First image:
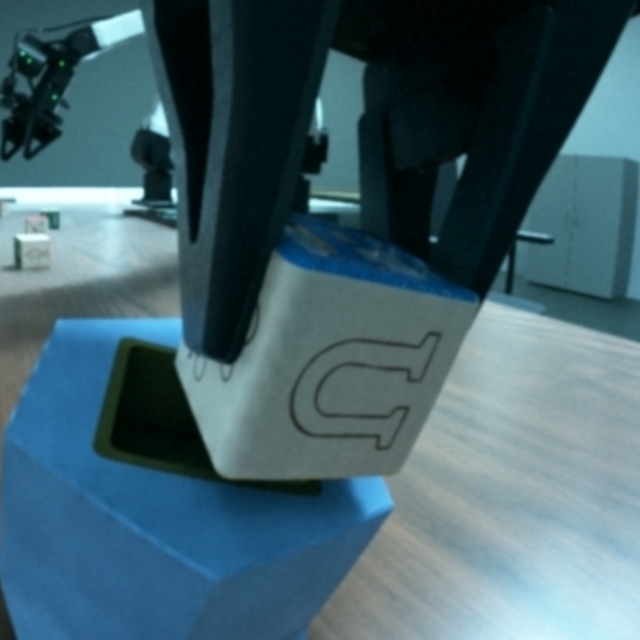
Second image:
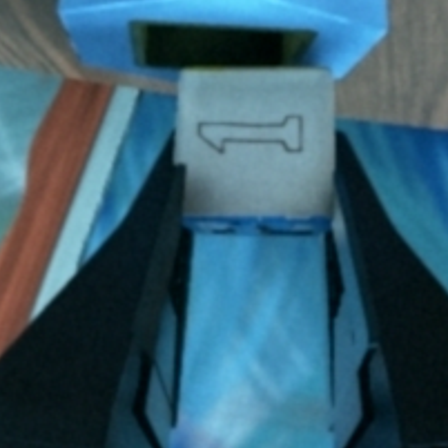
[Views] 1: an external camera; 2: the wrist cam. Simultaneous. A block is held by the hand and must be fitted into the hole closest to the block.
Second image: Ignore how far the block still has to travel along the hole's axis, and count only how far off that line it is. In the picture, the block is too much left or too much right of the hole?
Too much right

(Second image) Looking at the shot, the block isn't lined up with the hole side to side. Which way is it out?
Right

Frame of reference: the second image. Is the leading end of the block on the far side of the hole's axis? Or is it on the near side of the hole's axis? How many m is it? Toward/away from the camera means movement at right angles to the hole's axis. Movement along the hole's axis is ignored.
far side, 0.0081 m

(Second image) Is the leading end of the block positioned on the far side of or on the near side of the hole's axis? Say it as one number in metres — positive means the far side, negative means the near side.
0.0081

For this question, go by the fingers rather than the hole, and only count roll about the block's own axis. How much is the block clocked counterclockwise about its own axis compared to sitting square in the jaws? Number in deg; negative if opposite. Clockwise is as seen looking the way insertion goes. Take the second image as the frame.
5

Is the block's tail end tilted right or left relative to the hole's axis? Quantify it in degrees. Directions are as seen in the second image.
0 deg

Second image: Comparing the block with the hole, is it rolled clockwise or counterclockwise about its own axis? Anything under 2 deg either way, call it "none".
counterclockwise

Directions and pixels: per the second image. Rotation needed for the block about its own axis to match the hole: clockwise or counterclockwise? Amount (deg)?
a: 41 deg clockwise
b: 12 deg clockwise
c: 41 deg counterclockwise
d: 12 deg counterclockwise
b

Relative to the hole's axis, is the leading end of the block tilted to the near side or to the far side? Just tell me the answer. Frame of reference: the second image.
far side
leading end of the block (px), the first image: (280, 420)
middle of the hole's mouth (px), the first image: (209, 409)
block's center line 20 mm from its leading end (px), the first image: (323, 309)
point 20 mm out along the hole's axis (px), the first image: (244, 309)
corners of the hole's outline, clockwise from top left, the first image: (130, 343), (281, 378), (308, 486), (108, 448)
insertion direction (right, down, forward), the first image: [-0.30, 0.90, 0.30]
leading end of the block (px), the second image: (261, 88)
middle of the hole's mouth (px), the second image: (218, 51)
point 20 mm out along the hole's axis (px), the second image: (214, 147)
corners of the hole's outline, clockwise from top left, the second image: (140, 23), (306, 32), (281, 73), (144, 65)
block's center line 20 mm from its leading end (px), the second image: (259, 180)
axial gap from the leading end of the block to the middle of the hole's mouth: 0.0058 m
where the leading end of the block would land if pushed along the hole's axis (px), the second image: (261, 62)
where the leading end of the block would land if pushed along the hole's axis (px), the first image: (269, 446)
